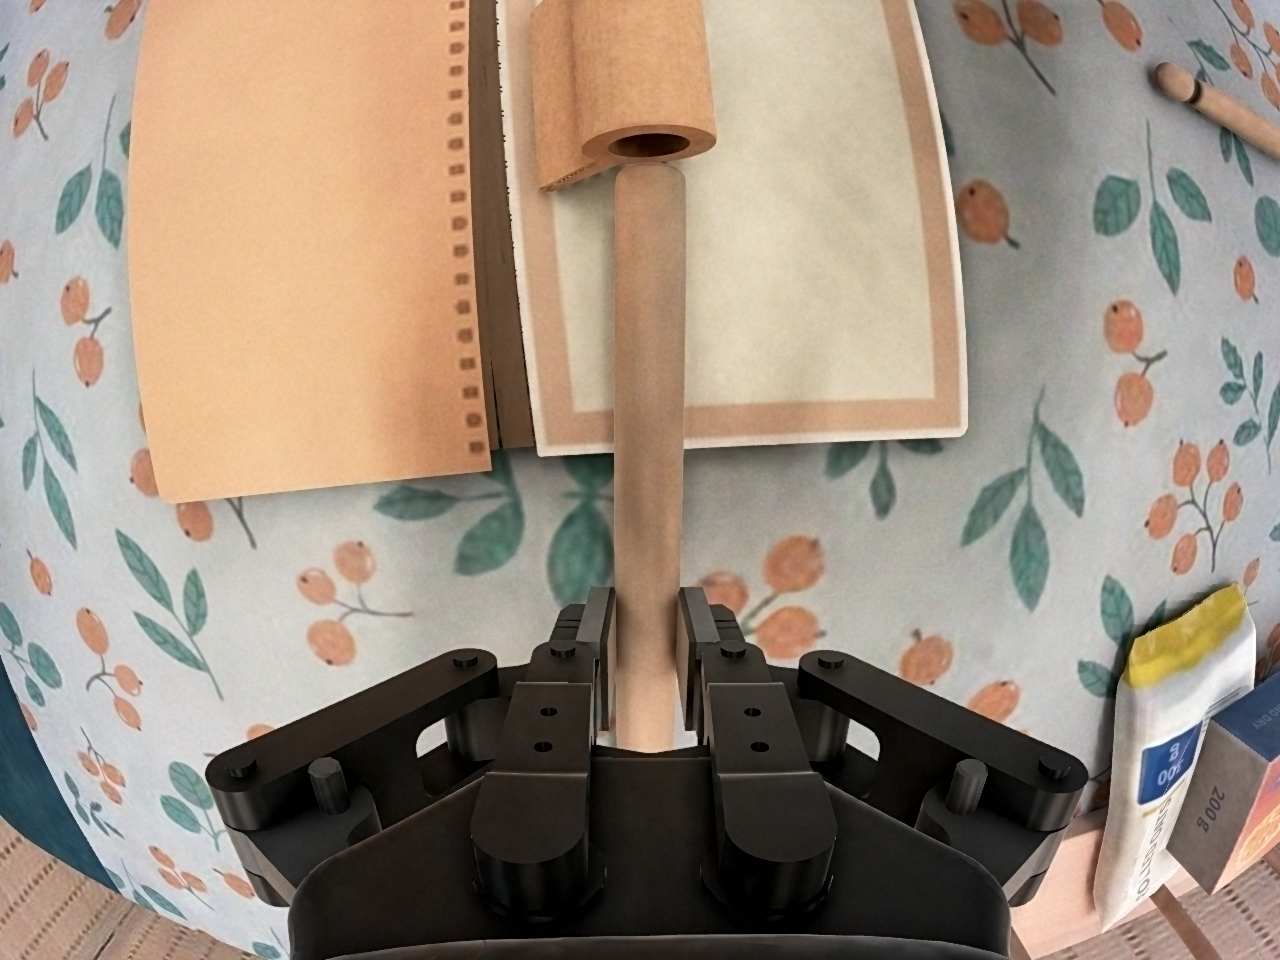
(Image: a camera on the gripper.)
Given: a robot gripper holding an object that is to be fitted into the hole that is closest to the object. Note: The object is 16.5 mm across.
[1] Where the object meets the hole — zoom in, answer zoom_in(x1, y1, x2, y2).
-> zoom_in(540, 70, 870, 400)
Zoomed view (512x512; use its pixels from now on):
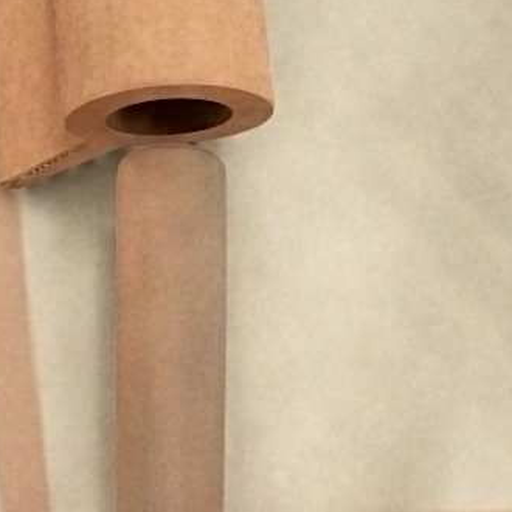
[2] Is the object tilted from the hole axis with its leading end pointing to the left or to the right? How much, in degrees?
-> right, 4°
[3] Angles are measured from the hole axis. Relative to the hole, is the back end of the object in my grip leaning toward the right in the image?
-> No
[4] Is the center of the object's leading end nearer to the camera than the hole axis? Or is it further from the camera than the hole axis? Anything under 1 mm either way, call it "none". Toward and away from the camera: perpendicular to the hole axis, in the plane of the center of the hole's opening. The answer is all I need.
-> further
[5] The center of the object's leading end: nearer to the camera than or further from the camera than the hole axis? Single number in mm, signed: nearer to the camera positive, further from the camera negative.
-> -4
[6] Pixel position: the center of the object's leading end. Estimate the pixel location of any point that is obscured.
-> (172, 146)
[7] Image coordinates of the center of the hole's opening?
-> (169, 117)
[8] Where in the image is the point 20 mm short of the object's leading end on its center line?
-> (171, 271)
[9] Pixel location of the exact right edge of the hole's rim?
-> (233, 114)
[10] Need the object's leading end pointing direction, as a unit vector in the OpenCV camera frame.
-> [0.01, -0.97, -0.23]
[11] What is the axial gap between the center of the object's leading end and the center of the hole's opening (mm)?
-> 3 mm
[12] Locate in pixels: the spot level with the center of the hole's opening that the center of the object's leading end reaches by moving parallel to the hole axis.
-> (170, 125)
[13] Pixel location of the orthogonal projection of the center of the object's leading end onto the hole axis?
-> (170, 139)
